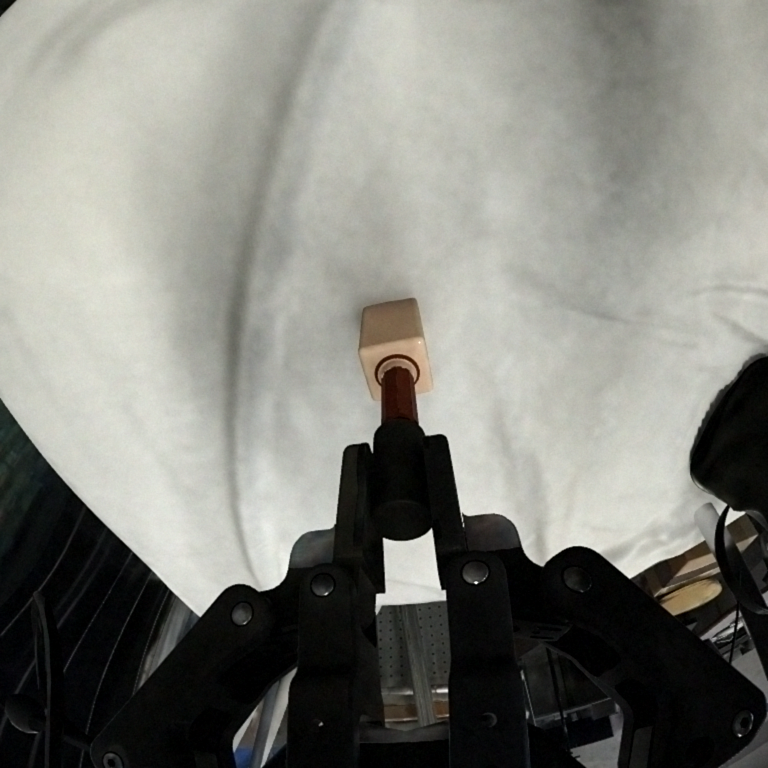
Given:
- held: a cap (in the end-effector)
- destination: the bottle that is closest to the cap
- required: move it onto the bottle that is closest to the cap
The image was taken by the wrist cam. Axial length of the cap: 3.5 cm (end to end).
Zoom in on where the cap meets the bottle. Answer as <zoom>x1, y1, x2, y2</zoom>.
<zoom>310, 370, 520, 580</zoom>
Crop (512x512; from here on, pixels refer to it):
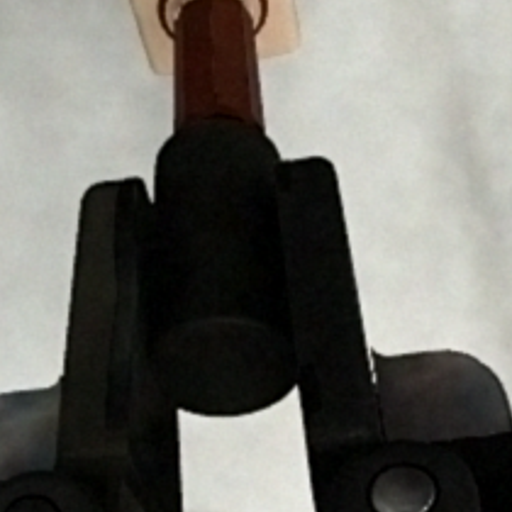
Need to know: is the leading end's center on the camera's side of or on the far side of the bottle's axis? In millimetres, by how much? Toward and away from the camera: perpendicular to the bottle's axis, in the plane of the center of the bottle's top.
camera's side, 1 mm
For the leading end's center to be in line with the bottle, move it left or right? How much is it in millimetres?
0 mm
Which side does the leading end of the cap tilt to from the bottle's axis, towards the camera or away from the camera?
away
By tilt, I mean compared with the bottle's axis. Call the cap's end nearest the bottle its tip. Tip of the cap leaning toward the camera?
No
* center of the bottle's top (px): (219, 139)
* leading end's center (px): (218, 169)
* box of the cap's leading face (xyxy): [154, 117, 282, 216]
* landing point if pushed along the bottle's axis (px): (216, 137)
